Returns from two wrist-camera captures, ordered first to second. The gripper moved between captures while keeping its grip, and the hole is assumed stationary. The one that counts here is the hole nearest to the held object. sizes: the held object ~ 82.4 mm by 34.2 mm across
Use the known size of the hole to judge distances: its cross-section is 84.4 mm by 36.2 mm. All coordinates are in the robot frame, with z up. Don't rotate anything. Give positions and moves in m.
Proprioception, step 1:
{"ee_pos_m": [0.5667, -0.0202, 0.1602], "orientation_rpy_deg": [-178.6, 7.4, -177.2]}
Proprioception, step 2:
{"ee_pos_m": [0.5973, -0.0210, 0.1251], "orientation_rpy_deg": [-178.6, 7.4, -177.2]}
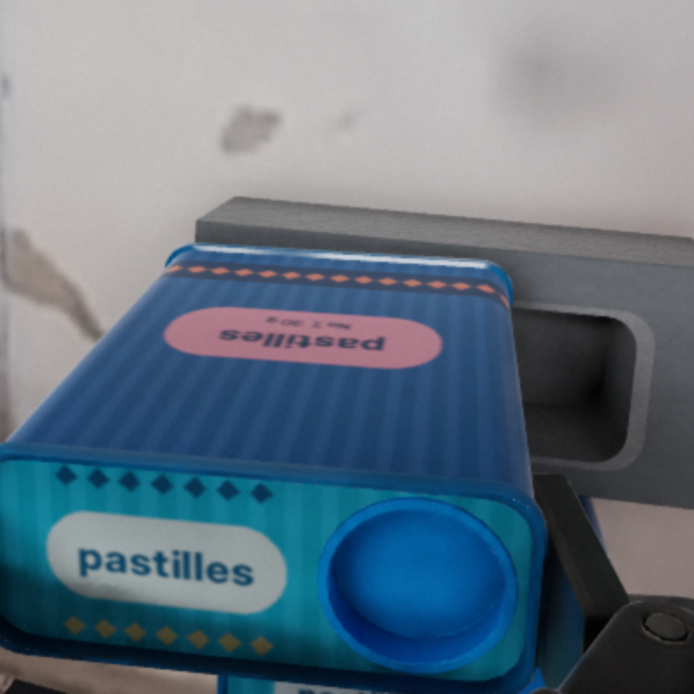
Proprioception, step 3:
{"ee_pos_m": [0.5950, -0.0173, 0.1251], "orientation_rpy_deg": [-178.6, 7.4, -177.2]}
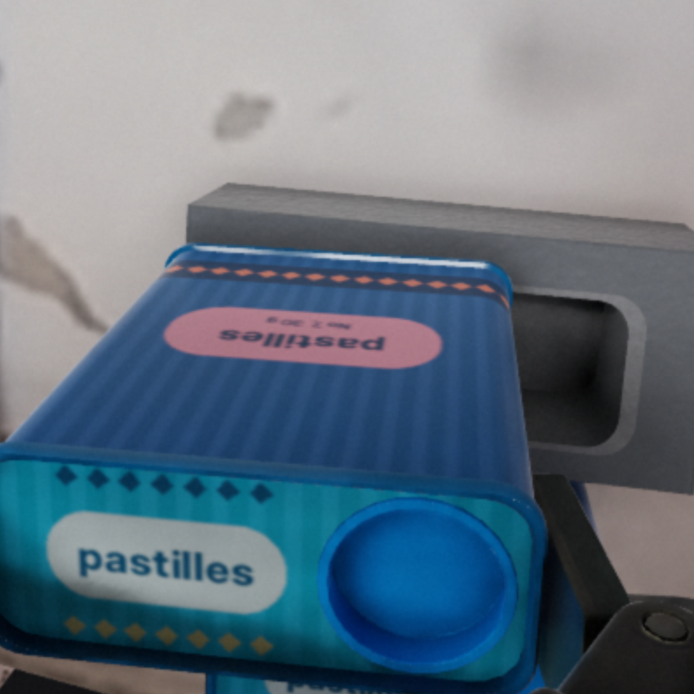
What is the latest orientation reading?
[-178.6, 7.4, -177.2]

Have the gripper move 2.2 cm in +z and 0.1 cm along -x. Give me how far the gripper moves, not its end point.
[-0.0010, 0.0000, 0.0220]
